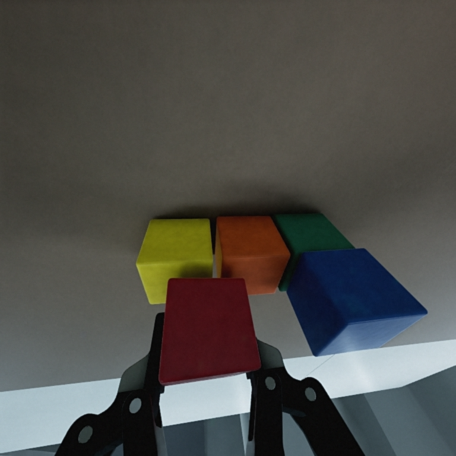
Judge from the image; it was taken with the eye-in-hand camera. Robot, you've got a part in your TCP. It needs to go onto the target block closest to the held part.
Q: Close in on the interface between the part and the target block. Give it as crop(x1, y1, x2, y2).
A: crop(70, 180, 300, 410)
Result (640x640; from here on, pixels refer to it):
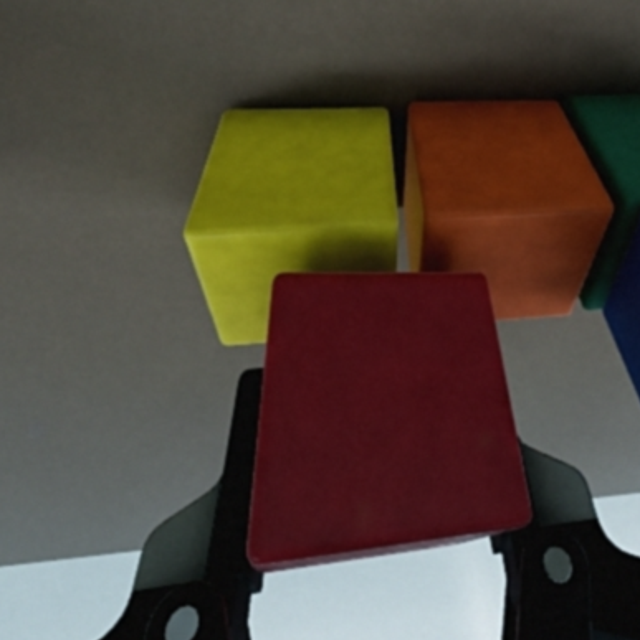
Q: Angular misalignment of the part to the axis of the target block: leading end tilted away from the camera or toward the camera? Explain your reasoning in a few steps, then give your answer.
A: If it were straight, the part would be seen about 57° from end-on
It's seen about 68° from end-on
Its back end leans 68 - 57 = 11° away from the camera, so its leading end points toward the camera
So: toward
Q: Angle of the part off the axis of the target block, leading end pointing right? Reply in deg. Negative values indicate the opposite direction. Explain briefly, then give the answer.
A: Leading end at (370, 311)
30 mm back along its center line: (375, 441)
If it were straight, that would be at (374, 433)
The difference has a component of 2.7 px right
At about 4.52 px/mm, that's 2.7 / 4.52 = 0.6 mm
Its back end leans asin(0.6 / 30) = 1° that way, so its leading end points left
So: -1
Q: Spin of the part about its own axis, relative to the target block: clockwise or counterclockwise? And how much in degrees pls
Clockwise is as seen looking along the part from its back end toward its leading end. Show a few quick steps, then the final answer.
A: Across its leading end, its midline runs from (272, 314) to (459, 310)
Matched to the target block, that would run from (273, 319) to (462, 304)
So it's rolled about 9° clockwise
So: 9 deg clockwise
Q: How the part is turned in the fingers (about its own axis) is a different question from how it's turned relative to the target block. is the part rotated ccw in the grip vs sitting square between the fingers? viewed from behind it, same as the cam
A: no
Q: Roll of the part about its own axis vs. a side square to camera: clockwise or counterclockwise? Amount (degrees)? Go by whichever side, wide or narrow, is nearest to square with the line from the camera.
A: 9 deg clockwise
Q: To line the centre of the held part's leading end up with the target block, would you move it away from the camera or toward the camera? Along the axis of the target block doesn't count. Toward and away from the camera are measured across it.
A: toward
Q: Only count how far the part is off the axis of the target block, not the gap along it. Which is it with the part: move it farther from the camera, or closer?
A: Move it closer to the camera, 2.3 mm.
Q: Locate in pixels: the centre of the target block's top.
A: (302, 291)
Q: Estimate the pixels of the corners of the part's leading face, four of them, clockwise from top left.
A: (273, 269), (487, 269), (438, 341), (271, 348)
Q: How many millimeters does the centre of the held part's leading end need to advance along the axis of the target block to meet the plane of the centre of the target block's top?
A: 5.3 mm
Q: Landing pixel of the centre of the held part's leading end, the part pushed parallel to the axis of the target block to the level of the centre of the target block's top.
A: (370, 294)
